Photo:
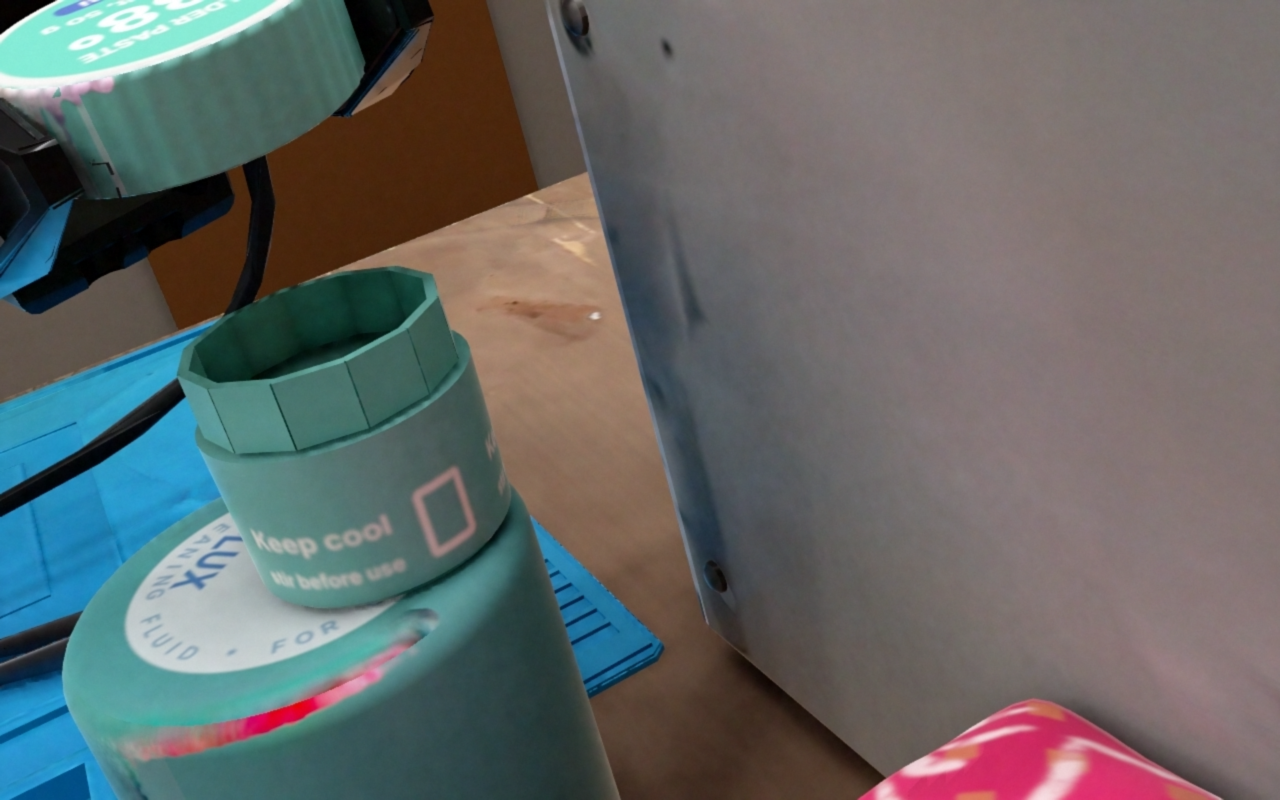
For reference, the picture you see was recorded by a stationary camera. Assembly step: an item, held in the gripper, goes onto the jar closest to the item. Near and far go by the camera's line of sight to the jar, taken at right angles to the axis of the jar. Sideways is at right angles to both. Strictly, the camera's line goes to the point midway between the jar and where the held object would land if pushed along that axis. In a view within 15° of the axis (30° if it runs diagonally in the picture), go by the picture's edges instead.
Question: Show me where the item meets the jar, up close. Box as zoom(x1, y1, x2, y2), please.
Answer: zoom(0, 0, 770, 770)
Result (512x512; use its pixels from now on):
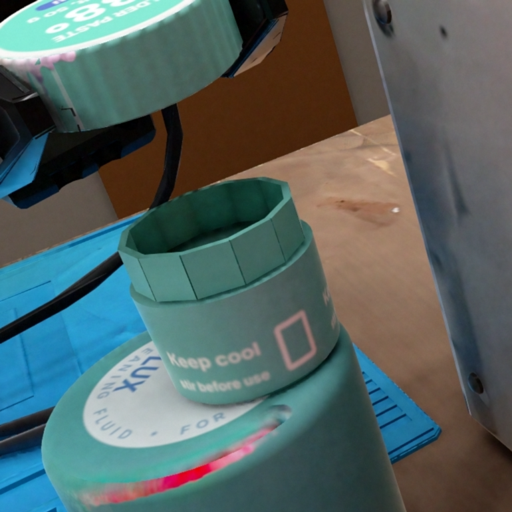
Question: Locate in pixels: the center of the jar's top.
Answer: x=205, y=214
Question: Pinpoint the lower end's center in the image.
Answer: x=132, y=75
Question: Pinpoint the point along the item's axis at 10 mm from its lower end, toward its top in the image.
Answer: x=107, y=18
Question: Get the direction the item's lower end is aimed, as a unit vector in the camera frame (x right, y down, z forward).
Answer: [0.20, 0.79, 0.58]
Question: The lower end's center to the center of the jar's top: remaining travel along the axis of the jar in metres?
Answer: 0.0271 m
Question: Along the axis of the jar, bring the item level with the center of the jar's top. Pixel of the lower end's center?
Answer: x=189, y=221
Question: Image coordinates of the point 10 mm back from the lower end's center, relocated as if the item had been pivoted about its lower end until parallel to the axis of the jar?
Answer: x=108, y=15
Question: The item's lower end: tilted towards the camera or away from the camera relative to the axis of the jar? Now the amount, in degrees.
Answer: away, 9°
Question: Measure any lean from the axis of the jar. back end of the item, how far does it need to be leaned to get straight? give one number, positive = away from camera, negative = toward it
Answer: +9°
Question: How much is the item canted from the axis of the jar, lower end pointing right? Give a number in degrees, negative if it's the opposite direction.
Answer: 2
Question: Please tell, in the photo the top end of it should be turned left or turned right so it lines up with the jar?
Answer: right
